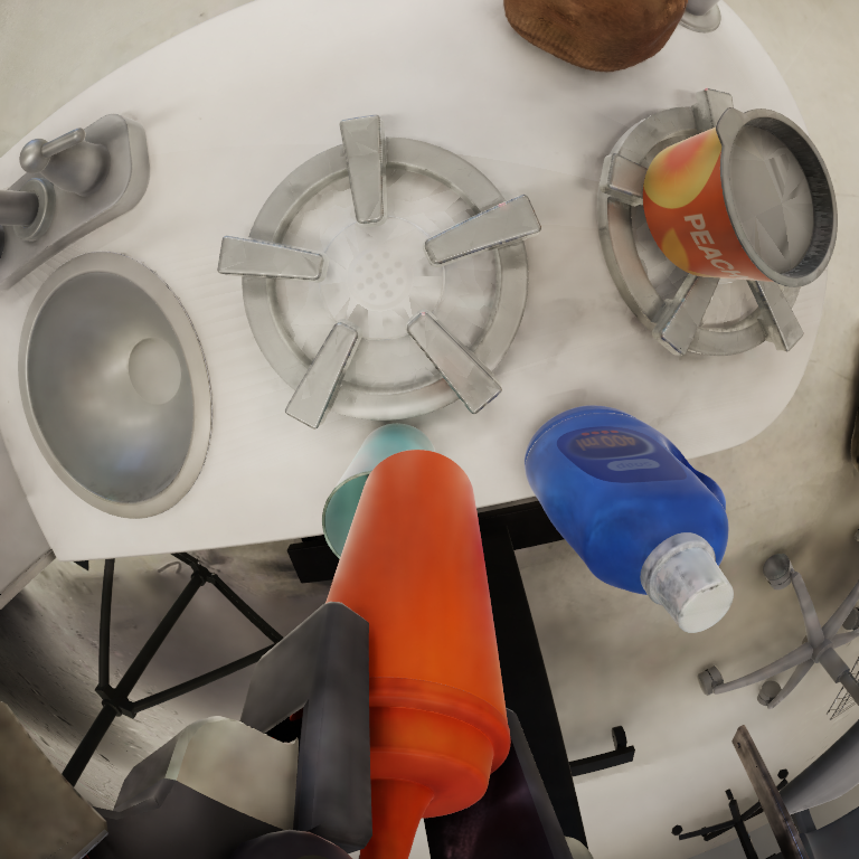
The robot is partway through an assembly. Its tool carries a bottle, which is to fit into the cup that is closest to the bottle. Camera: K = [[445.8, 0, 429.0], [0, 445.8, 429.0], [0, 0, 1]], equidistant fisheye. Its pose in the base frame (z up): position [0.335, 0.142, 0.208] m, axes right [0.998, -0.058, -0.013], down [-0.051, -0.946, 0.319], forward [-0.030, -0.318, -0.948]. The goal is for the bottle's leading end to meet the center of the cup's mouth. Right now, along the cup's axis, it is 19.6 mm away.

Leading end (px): (418, 499)
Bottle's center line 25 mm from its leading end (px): (414, 546)
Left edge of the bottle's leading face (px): (363, 491)
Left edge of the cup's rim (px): (324, 518)
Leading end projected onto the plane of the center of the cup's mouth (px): (420, 473)
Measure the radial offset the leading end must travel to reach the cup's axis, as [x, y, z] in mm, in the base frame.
[-15.1, -21.7, 0.0]
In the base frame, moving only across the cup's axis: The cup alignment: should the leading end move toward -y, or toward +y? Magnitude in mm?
-y, 22 mm
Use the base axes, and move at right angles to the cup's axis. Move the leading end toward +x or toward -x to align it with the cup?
-x
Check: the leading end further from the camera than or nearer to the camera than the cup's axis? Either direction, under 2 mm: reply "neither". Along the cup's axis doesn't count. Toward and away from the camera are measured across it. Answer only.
Nearer
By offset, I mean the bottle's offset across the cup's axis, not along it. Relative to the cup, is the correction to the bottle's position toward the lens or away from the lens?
Away from the lens
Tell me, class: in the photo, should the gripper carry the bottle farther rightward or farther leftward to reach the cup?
It should carry it farther leftward.
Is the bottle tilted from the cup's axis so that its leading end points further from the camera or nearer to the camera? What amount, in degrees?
Nearer, 1°
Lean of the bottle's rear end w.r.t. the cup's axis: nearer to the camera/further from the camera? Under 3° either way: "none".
none
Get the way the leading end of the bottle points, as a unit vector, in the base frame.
[0.01, 0.02, -1.00]
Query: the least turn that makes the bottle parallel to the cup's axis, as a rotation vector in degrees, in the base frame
[-1, 0, 0]
